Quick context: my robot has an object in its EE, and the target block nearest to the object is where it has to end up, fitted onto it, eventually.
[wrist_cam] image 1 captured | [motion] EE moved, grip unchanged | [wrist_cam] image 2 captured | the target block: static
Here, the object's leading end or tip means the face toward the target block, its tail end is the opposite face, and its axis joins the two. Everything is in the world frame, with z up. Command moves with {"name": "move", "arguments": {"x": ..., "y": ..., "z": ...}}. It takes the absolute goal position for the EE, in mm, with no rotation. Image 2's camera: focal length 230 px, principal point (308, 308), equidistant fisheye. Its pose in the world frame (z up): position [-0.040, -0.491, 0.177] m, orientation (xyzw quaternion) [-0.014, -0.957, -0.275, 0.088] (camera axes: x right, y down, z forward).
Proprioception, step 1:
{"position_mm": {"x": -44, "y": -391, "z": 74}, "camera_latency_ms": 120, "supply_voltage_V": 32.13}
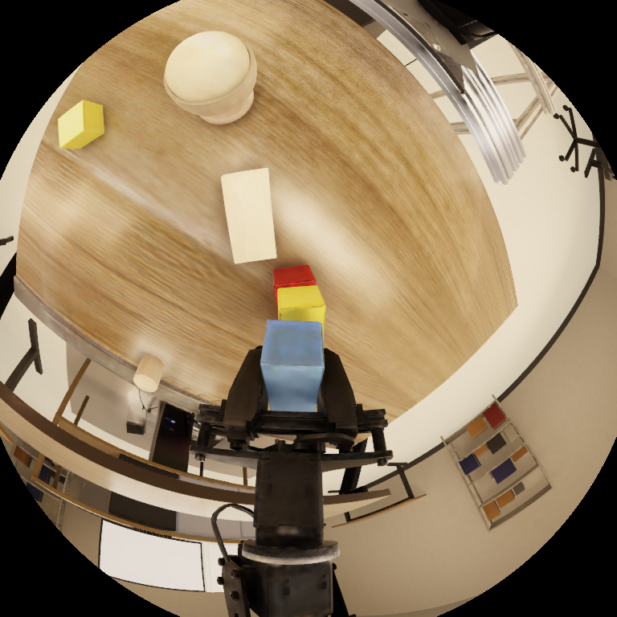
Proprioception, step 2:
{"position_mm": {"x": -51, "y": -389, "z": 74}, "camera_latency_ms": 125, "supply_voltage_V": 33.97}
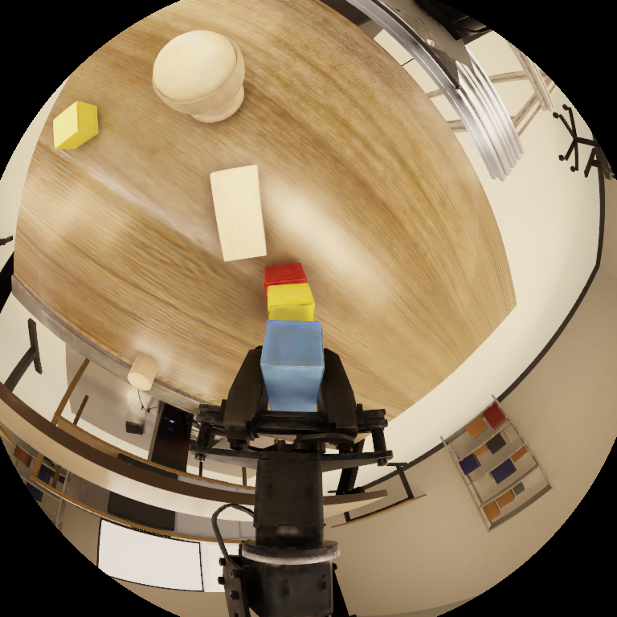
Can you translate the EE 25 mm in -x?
{"name": "move", "arguments": {"x": -76, "y": -389, "z": 74}}

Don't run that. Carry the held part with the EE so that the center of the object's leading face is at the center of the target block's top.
{"name": "move", "arguments": {"x": -51, "y": -389, "z": 65}}
